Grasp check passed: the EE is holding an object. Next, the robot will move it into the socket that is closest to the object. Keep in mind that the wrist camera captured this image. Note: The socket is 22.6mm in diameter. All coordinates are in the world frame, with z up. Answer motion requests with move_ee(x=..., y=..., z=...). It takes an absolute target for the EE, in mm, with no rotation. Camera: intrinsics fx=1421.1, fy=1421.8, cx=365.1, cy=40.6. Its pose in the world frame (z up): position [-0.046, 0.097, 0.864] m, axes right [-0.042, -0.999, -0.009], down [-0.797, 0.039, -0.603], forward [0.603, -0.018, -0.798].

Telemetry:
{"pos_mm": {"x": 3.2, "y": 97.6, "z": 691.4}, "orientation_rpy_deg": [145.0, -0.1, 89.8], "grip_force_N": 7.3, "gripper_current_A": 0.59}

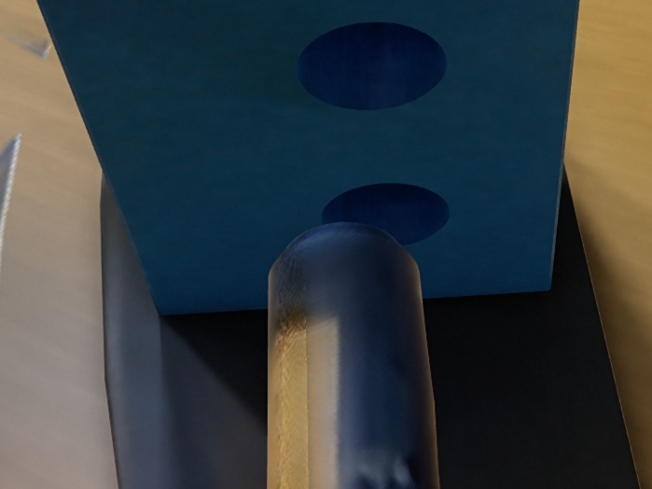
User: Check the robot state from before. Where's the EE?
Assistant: {"x": 3.2, "y": 97.6, "z": 691.4}

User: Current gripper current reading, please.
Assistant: 0.59 A

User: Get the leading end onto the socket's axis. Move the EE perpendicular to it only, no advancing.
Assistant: move_ee(x=3.2, y=92.3, z=694.5)

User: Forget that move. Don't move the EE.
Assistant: move_ee(x=3.2, y=97.6, z=691.4)
